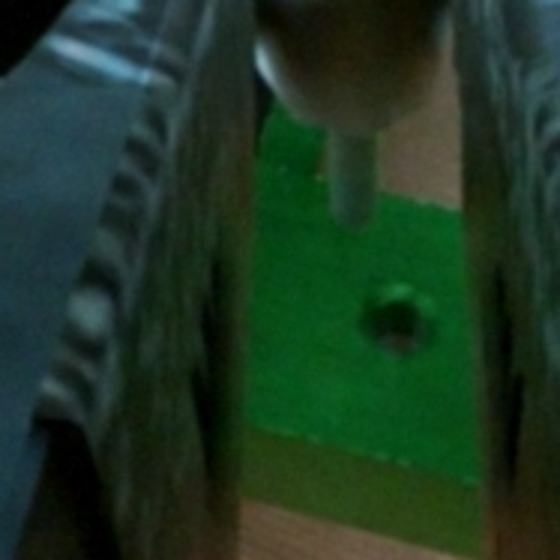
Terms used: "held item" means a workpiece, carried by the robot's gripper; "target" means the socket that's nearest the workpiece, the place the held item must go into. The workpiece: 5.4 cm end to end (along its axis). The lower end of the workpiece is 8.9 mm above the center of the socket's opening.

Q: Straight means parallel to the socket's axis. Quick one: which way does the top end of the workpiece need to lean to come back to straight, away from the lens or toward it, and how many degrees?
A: Away from the lens, 2°
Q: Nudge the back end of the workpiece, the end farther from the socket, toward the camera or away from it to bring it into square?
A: Away from it
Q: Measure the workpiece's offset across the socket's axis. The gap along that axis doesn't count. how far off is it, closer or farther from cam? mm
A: farther, 6.2 mm
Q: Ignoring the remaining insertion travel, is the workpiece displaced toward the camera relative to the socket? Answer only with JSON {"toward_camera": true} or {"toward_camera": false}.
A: {"toward_camera": false}
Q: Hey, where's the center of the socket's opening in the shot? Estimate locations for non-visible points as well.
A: (399, 322)
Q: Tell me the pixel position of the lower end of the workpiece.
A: (354, 224)
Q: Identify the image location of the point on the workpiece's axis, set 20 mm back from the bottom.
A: (354, 127)
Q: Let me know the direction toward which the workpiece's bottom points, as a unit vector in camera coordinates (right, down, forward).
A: [0.06, 0.47, 0.88]
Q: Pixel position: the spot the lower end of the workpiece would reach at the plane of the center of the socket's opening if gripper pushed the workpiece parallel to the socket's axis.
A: (354, 262)
